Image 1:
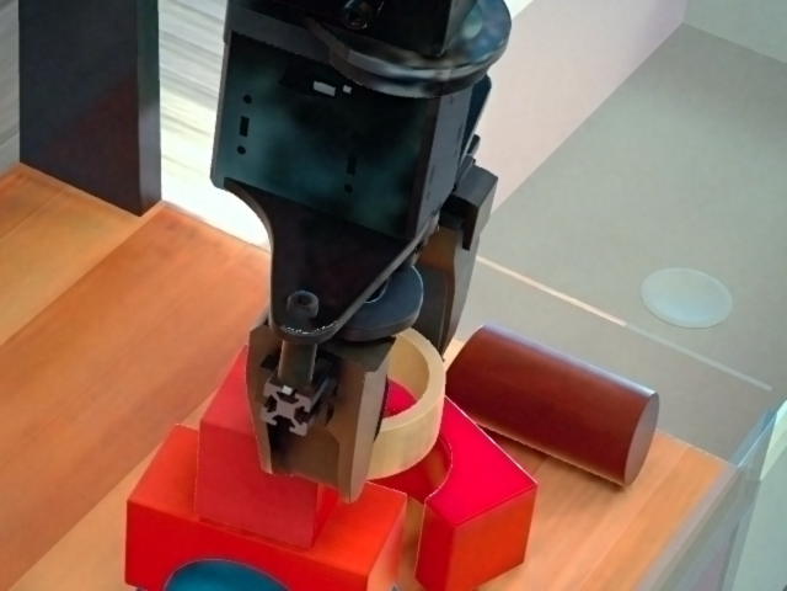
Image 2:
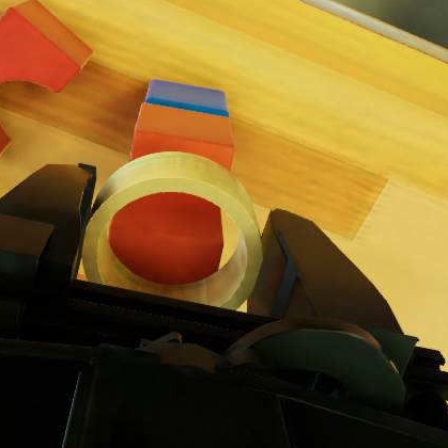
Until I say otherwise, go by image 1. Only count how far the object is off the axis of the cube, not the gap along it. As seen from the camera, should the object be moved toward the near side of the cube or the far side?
far
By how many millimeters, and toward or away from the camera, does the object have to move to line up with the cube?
5.5 mm away from the camera.
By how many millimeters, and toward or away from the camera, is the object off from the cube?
5.5 mm toward the camera.
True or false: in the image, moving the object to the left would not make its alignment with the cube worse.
True
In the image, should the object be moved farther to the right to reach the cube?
No
